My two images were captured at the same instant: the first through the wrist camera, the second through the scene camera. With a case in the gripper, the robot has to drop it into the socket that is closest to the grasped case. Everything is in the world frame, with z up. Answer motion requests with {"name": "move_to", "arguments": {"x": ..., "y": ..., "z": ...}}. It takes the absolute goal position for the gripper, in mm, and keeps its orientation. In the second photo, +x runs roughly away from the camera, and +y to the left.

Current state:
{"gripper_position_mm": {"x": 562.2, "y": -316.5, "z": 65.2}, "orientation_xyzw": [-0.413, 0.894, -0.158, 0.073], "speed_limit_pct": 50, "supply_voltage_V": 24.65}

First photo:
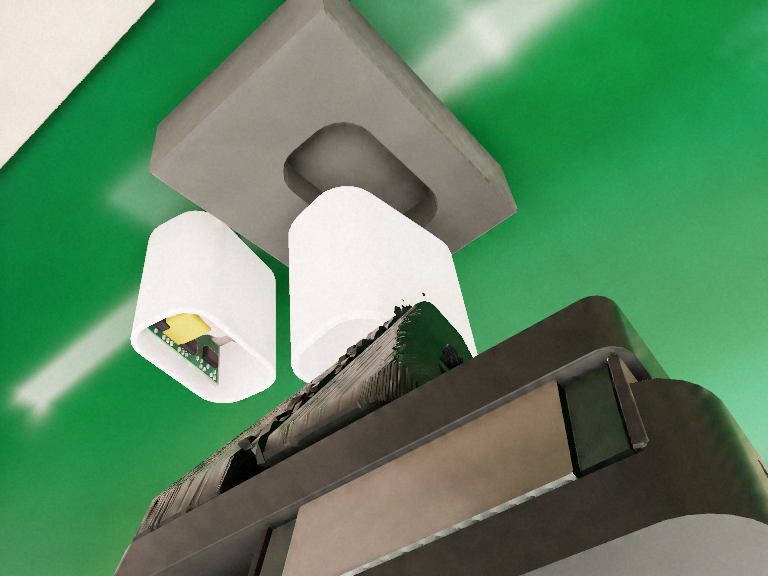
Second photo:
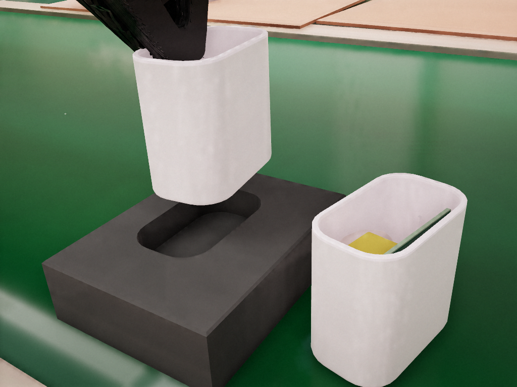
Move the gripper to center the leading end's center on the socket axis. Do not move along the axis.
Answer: {"name": "move_to", "arguments": {"x": 560.2, "y": -310.6, "z": 65.2}}
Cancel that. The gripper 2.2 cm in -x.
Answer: {"name": "move_to", "arguments": {"x": 540.2, "y": -316.5, "z": 65.2}}
